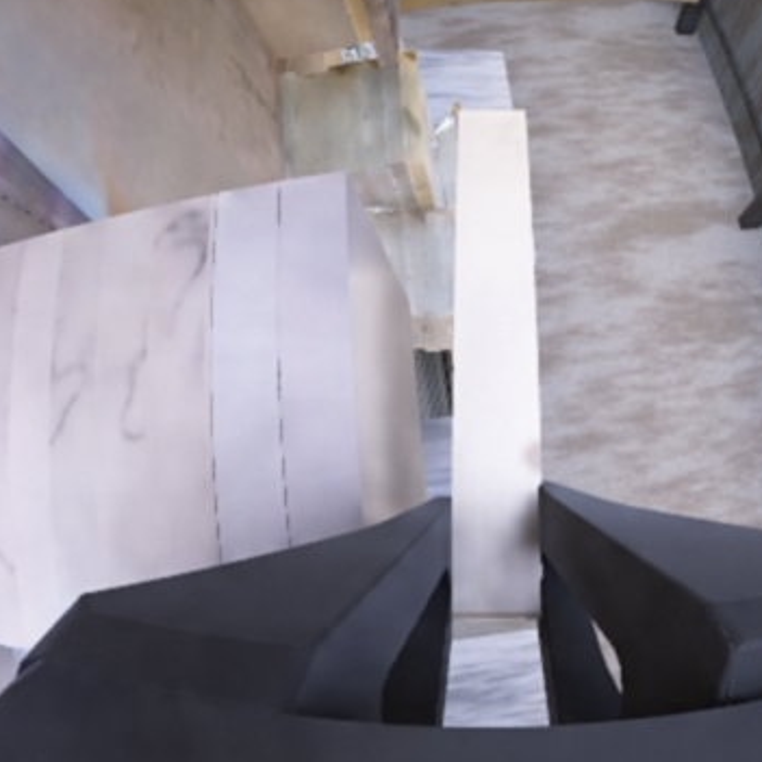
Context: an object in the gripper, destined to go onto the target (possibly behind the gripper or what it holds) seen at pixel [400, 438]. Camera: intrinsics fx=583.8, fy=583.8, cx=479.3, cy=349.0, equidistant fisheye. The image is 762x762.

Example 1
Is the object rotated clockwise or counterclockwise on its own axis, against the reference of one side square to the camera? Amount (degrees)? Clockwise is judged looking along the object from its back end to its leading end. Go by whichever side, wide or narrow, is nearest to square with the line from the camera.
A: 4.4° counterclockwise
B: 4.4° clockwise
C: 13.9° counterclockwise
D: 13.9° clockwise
D
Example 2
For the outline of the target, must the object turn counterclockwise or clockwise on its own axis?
counterclockwise
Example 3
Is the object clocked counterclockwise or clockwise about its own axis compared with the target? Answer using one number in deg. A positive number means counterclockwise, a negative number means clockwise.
-7.5
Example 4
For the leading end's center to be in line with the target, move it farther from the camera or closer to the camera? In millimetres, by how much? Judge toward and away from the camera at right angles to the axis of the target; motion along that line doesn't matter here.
Hard to tell from this view: probably between 8 mm closer and 9 mm farther. I'd look again from closer, or from another side.
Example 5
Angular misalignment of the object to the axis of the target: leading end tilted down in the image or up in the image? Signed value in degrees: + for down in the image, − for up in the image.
-5.7
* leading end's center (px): (465, 405)
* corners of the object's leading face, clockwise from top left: (458, 106), (471, 300), (471, 593), (451, 644)
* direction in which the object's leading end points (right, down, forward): [-1.00, 0.01, 0.01]
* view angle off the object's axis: 87.8°
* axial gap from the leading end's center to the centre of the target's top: 18 mm
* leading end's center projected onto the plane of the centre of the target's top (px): (394, 412)
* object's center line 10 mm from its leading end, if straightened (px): (504, 401)
